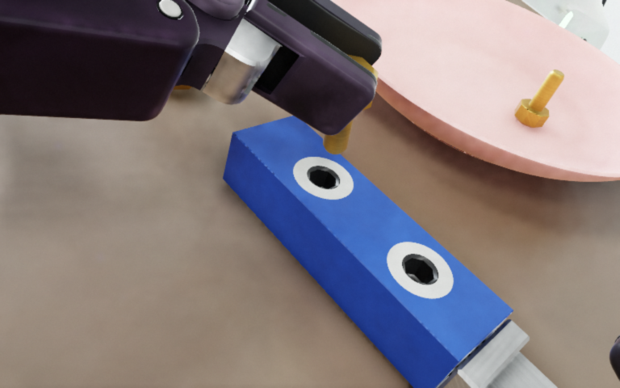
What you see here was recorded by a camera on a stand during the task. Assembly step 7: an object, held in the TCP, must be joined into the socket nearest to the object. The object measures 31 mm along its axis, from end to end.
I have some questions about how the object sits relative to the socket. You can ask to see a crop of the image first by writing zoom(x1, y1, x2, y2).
zoom(280, 100, 380, 200)
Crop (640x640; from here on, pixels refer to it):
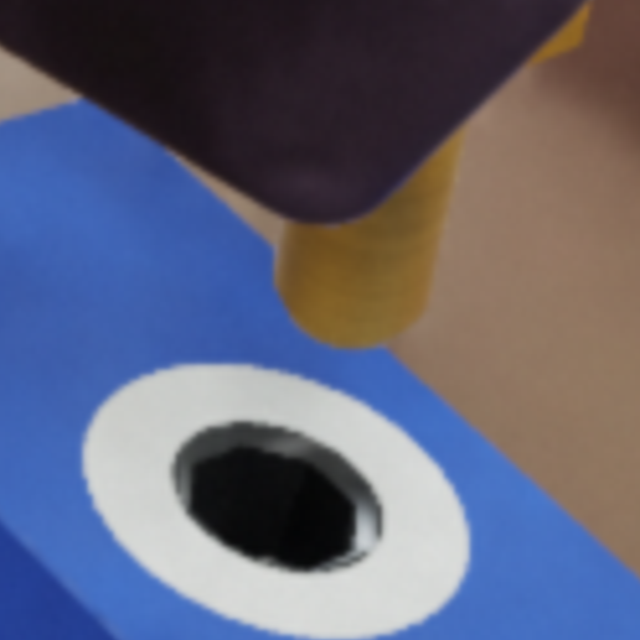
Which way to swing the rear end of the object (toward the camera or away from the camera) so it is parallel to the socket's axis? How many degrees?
10.9° away
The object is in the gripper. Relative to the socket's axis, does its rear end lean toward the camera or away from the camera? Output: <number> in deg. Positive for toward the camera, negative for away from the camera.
10.9
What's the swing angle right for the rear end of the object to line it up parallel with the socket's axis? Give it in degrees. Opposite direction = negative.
7.1
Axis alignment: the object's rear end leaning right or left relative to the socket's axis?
Left
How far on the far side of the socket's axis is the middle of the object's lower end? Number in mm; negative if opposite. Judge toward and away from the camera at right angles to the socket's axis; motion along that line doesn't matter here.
0.3
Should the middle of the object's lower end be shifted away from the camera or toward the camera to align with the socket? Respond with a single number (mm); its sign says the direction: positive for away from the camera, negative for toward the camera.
-0.3
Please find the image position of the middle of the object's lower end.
(347, 307)
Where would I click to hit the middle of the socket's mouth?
(279, 496)
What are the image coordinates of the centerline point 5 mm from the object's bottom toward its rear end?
(360, 235)
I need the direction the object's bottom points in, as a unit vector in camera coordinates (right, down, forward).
[-0.10, 0.63, 0.77]
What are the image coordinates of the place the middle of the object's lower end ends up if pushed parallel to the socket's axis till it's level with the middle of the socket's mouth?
(277, 491)
